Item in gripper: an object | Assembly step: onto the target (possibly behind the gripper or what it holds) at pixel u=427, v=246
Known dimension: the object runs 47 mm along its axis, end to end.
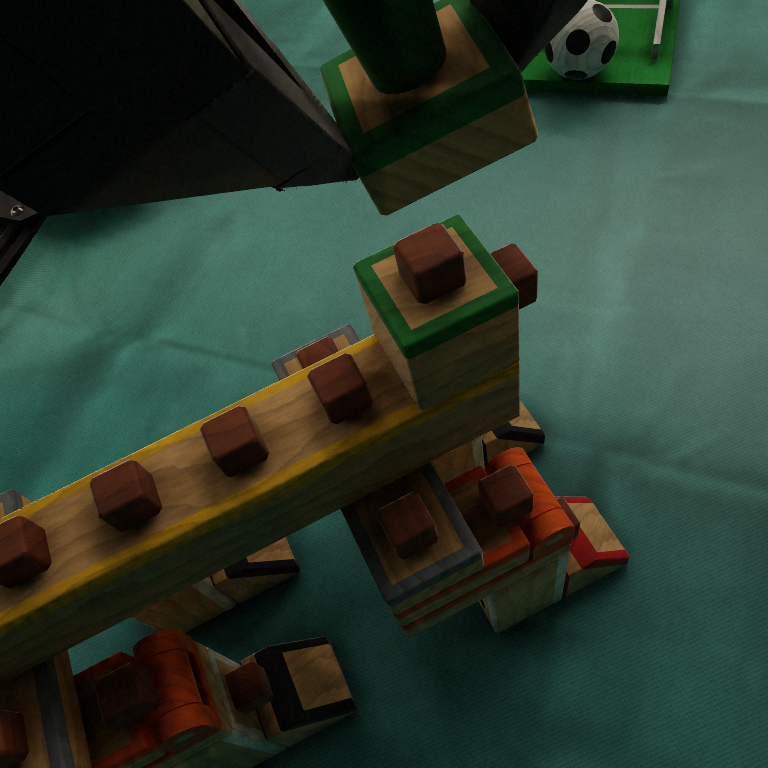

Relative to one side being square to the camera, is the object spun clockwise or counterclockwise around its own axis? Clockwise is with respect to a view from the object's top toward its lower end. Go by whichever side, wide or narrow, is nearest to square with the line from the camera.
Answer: Counterclockwise
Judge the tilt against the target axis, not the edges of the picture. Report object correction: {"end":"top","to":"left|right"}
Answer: {"end":"top","to":"right"}
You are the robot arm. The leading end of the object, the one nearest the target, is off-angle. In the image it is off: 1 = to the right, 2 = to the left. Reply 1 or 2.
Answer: 1
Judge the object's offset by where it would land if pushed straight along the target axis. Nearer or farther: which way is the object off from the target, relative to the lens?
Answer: Nearer
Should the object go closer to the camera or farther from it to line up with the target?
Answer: Farther
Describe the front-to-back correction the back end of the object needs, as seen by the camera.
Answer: Leaning toward the camera
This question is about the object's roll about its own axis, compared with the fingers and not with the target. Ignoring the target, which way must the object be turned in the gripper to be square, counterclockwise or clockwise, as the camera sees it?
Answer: It must be turned counterclockwise in the gripper.
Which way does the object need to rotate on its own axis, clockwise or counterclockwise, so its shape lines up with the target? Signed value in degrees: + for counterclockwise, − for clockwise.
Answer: 11
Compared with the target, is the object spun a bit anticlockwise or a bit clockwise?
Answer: clockwise
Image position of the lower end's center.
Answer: (437, 134)
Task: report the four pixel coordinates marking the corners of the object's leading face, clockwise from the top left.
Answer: (349, 128), (487, 55), (542, 142), (383, 221)
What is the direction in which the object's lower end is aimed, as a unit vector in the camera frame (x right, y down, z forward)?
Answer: [0.38, 0.50, 0.78]
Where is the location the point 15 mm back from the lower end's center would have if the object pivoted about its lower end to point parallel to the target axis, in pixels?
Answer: (429, 67)
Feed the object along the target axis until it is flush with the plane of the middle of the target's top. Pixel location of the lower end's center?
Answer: (452, 247)
